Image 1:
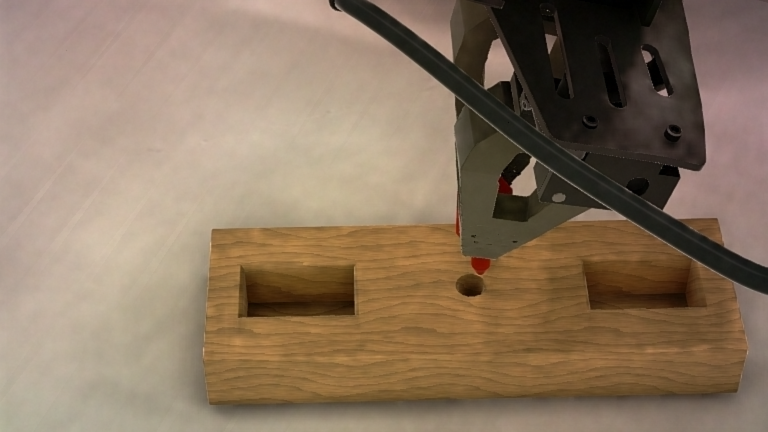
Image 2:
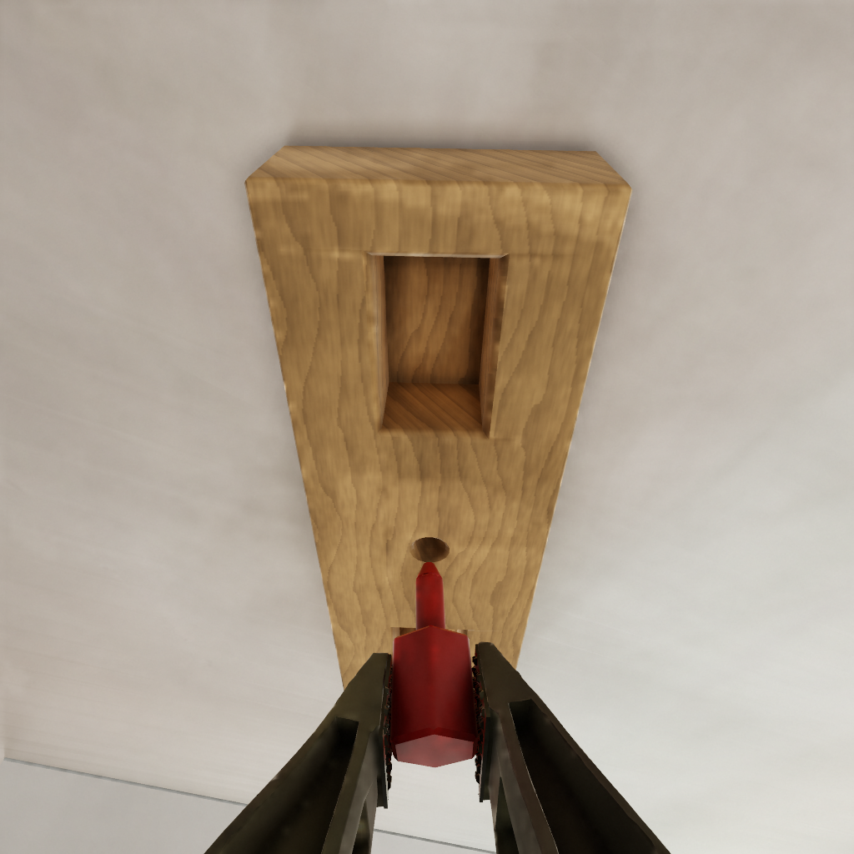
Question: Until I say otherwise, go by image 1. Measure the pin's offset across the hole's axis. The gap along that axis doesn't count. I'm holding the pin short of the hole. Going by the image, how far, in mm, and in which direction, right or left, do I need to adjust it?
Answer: 3 mm, left

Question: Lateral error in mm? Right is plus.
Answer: 3 mm

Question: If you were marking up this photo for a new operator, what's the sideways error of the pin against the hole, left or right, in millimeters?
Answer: Right, 3 mm
